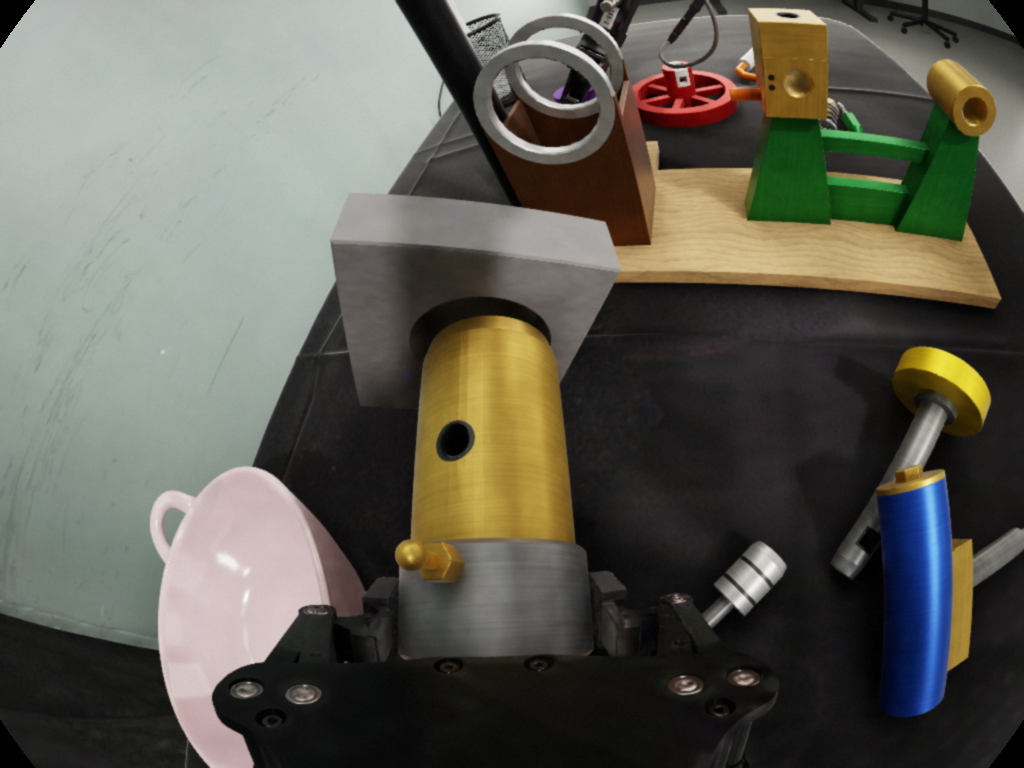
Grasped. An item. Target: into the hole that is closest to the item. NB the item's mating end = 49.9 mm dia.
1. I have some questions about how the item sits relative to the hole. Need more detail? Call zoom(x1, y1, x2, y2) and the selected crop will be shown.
zoom(230, 140, 780, 690)
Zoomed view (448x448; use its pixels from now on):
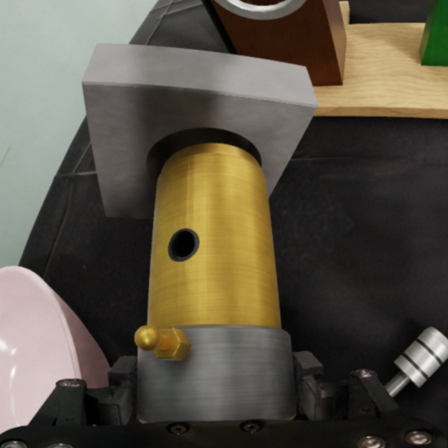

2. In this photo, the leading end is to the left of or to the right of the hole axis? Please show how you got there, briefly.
Leading end at (211, 175), hole at (203, 167)
Gap along the axis ≈ 1.0 mm
Pushed straight in, it lands at (211, 173)
Its miss has a component of 7.7 px to the right
Scale that way ≈ 2.15 px/mm
Offset = 7.7 / 2.15 = 3.6 mm
So: Right

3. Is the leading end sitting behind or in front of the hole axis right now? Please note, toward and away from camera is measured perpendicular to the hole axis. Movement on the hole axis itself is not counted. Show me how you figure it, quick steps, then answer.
Leading end at (211, 175), hole at (203, 167)
Gap along the axis ≈ 1.0 mm
Pushed straight in, it lands at (211, 173)
Its miss has a component of 6.5 px away from the viewer
Scale that way ≈ 1.28 px/mm
Offset = 6.5 / 1.28 = 5.1 mm
So: Behind

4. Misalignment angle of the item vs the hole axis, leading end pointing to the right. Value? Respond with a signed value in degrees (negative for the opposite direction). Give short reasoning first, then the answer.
Leading end at (211, 175)
50 mm back along its center line: (213, 277)
If it were straight, that would be at (214, 278)
The difference has a component of 1.6 px to the left
At about 2.51 px/mm, that's 1.6 / 2.51 = 0.6 mm
Its rear end leans asin(0.6 / 50) = 1° that way, so its leading end points to the right
So: 1

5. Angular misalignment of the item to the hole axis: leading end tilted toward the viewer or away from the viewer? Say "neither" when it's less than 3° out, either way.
neither

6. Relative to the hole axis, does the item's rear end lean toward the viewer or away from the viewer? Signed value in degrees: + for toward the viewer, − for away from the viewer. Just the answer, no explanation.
1
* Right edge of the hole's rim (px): (261, 166)
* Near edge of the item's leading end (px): (211, 141)
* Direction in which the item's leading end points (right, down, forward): [-0.04, -0.84, 0.54]
